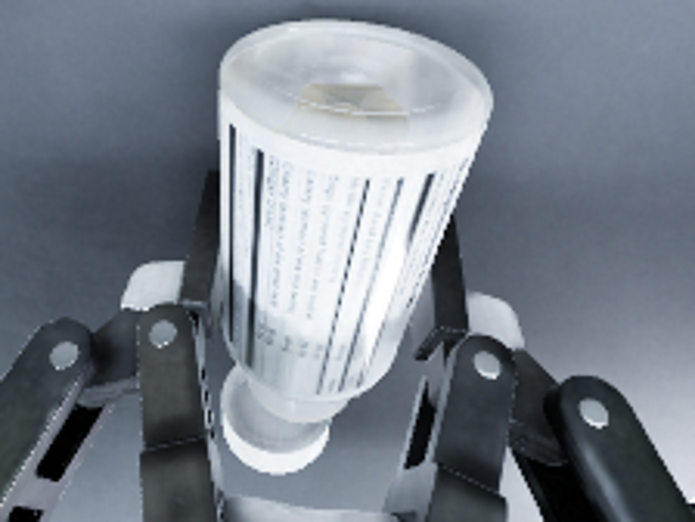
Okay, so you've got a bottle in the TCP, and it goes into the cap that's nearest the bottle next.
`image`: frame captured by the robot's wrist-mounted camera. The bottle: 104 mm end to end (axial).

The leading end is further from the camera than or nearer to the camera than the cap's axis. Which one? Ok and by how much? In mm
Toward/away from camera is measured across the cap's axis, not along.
2.8 mm nearer

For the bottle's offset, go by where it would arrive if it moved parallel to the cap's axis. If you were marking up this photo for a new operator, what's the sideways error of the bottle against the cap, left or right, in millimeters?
Right, 6.3 mm

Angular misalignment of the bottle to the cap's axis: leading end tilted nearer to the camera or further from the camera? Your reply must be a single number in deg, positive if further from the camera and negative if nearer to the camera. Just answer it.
4

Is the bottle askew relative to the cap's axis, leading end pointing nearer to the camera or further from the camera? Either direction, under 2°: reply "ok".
further
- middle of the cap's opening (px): (277, 396)
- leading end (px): (300, 369)
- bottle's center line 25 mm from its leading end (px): (308, 322)
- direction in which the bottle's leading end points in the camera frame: [-0.05, 0.77, 0.63]
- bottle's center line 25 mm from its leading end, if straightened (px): (308, 318)
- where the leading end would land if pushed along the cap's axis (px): (294, 407)
